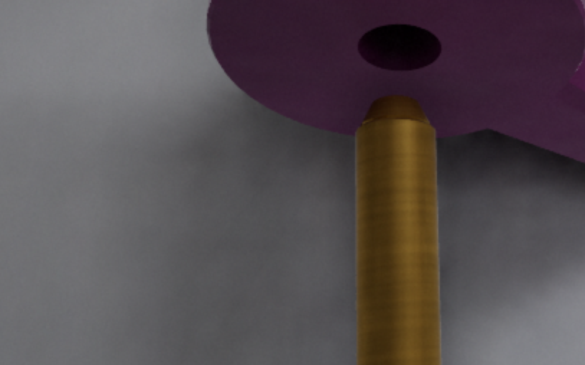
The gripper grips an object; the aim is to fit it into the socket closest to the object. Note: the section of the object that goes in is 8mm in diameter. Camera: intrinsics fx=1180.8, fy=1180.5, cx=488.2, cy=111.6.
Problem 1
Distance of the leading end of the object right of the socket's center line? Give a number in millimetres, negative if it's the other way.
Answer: -0.3

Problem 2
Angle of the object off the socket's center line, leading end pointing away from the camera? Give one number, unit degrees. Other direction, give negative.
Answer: -10.8

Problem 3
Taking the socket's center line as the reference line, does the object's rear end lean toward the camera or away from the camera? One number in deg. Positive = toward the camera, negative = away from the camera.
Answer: -10.8

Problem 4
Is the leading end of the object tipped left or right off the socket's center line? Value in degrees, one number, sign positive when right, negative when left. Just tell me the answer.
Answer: -1.8

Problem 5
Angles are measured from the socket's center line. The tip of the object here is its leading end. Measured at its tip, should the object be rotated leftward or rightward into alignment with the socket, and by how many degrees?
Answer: Rightward, 1.8°

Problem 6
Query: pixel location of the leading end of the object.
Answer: (395, 101)

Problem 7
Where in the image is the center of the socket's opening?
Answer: (399, 48)

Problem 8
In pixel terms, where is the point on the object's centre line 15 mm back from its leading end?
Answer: (397, 246)

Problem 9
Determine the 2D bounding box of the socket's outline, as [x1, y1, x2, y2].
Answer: [357, 24, 441, 70]

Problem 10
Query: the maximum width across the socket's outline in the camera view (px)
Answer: 84

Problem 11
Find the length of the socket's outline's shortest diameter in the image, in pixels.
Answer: 47

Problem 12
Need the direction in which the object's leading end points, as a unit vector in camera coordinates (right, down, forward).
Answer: [-0.04, -0.94, 0.34]

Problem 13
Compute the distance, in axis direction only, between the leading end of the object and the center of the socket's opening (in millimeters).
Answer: 6.4

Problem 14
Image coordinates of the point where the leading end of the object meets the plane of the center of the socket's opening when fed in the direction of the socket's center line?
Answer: (396, 49)

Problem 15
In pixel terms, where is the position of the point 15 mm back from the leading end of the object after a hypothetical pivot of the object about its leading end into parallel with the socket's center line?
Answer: (392, 237)
